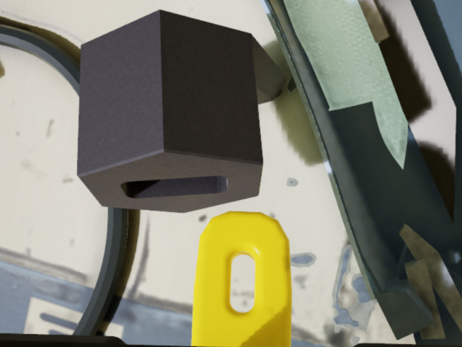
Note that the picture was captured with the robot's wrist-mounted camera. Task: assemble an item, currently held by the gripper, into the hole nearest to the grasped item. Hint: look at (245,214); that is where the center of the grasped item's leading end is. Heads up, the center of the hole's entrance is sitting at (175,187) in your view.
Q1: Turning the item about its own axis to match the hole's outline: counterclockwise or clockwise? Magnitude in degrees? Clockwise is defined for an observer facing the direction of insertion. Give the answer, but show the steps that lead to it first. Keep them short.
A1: Across its leading end, its midline runs from (216,213) to (273,215)
Matched to the hole, that would run from (216,213) to (273,215)
So it's rolled about 0°
=> 0°
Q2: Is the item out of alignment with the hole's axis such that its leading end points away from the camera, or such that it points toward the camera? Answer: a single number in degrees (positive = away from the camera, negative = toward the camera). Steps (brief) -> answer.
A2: If it were straight, the item would be seen about 75° from end-on
It's seen about 75° from end-on
Its rear end leans 75 - 75 = 0°
=> 0
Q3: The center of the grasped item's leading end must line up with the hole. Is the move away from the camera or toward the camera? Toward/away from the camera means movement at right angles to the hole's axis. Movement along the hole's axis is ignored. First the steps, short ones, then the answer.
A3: Leading end at (245,214), hole at (175,187)
Gap along the axis ≈ 9.5 mm
Pushed straight in, it lands at (242,179)
Its miss has a component of 3.7 px toward the camera
Scale that way ≈ 1.17 px/mm
Offset = 3.7 / 1.17 = 3.2 mm
=> away
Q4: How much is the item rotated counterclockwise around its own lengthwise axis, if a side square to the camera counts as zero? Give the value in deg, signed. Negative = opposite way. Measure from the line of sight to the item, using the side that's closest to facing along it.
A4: -1
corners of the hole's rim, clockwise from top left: (117,182), (227,175), (227,192), (128,199)
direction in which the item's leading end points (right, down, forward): [0.05, -0.93, 0.36]
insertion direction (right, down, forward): [-0.06, -0.93, 0.36]
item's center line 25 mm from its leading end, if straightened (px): (253,313)
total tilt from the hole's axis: 6°
